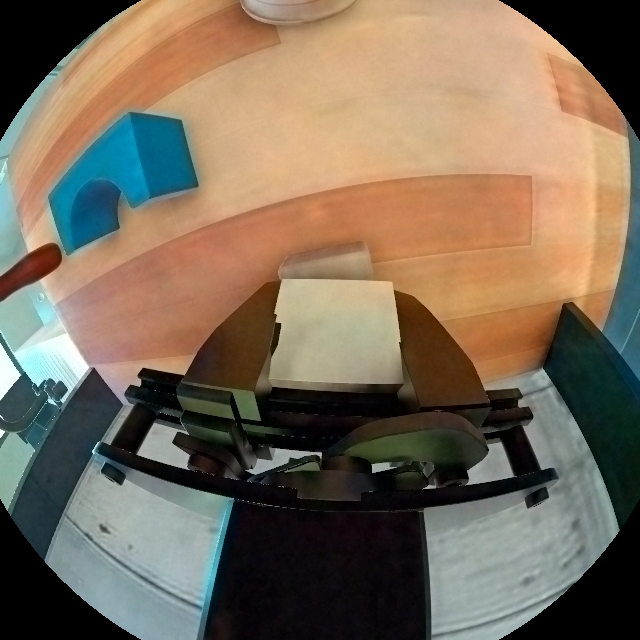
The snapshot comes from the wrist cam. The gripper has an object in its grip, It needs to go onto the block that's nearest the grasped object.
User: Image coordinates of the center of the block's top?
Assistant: [331, 300]

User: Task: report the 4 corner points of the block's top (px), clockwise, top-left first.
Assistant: [275, 268], [369, 250], [381, 329], [299, 341]

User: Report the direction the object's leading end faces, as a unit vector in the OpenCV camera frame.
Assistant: [0.07, -0.81, 0.58]

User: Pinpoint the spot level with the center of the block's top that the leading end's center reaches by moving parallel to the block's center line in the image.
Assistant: [337, 301]

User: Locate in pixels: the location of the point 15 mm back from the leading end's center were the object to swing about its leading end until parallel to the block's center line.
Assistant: [334, 342]

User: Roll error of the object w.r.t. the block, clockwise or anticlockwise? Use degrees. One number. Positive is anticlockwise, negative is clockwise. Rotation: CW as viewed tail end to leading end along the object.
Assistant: -13

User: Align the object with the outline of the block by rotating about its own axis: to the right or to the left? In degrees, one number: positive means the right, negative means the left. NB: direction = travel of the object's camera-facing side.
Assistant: -13

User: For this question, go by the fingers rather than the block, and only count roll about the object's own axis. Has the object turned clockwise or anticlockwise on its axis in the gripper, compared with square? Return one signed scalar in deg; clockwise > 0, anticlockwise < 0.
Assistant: -2

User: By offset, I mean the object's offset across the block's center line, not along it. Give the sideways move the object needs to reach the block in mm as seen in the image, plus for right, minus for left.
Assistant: -2 mm

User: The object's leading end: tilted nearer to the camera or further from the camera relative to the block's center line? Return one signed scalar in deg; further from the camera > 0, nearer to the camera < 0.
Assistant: -21

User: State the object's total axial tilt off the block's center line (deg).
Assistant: 21
